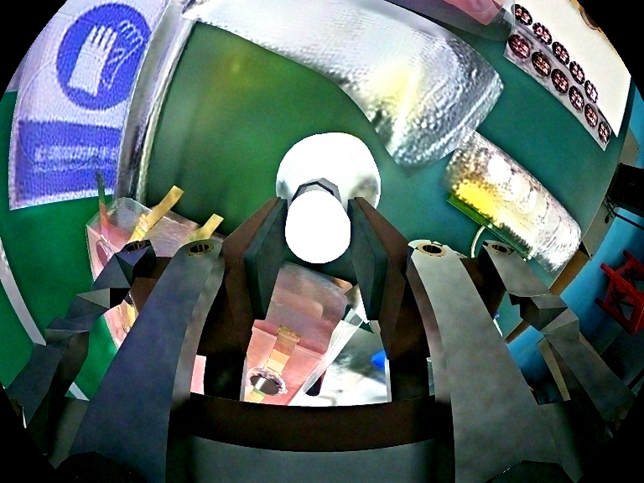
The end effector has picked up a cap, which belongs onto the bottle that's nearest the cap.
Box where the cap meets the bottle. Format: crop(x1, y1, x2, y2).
crop(250, 140, 380, 270)
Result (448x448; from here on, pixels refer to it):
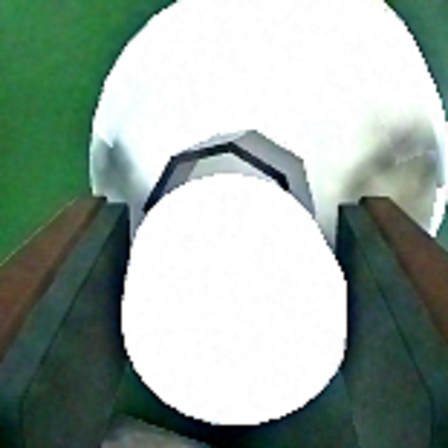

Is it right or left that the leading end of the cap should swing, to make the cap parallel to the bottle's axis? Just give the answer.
Right

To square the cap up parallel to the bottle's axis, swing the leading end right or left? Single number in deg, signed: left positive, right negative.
-13.7

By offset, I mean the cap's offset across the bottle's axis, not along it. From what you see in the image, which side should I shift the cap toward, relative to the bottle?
The left

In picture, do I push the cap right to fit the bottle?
No

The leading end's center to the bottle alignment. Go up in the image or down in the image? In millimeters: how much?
Up, 6.1 mm

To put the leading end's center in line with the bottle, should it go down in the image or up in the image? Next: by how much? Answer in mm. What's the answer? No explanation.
Up, 6.1 mm

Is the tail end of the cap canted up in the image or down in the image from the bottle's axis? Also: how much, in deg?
Down, 0.5°
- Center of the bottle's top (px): (219, 222)
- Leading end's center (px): (229, 273)
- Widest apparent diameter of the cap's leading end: 200 px
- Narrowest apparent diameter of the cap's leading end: 189 px
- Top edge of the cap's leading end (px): (228, 174)
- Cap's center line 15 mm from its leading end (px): (229, 310)
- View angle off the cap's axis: 17.5°
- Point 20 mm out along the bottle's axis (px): (178, 260)
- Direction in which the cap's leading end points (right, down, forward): [-0.02, -0.39, 0.92]
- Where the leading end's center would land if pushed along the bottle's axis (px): (236, 264)
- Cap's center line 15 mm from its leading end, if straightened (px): (200, 308)
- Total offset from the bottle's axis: 6.5 mm
